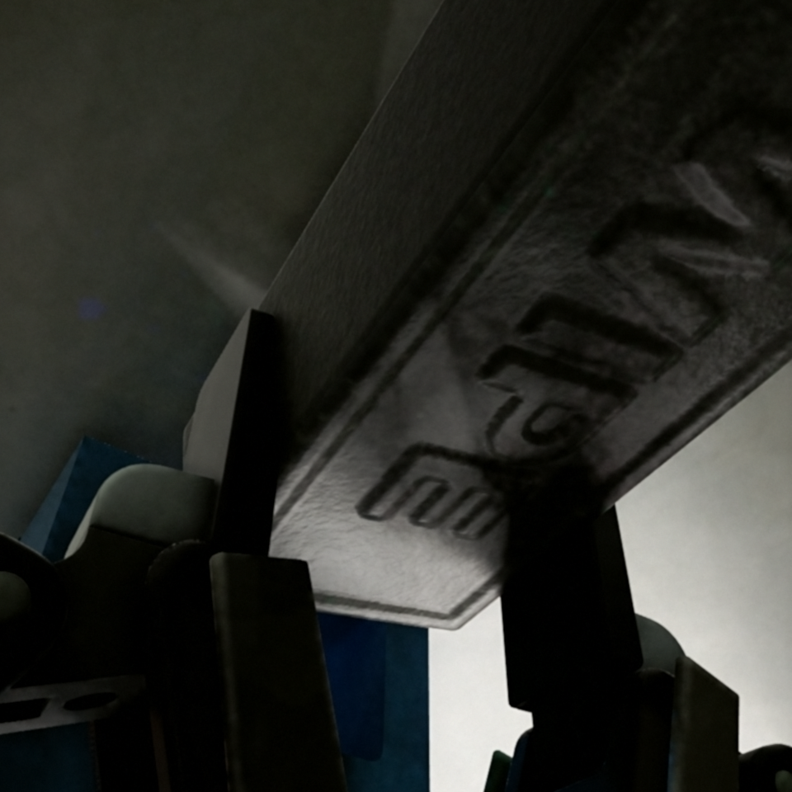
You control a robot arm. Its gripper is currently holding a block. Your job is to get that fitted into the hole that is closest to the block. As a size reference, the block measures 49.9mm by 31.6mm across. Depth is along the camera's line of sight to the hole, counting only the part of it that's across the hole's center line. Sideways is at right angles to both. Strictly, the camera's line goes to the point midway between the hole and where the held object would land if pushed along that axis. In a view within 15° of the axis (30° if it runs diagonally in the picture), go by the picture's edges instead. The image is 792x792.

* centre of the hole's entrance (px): (260,631)
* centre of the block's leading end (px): (320,534)
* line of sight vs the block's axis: 43 deg
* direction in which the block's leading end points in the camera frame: [-0.49, 0.61, 0.63]
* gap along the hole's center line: 18.6 mm
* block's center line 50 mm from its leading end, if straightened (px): (509,354)
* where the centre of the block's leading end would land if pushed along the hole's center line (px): (268,582)
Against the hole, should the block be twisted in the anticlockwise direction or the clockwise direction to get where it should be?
clockwise
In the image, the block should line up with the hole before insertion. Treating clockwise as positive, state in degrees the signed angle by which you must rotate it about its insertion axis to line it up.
+10°
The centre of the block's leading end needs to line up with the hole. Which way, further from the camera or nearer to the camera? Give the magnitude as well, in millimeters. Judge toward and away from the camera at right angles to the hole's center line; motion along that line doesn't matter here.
nearer, 8.2 mm
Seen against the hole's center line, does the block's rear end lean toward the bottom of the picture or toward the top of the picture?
up
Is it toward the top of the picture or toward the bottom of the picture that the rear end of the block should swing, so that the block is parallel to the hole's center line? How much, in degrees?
down, 4 deg
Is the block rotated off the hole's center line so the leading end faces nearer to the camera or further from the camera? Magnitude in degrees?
further, 1 deg
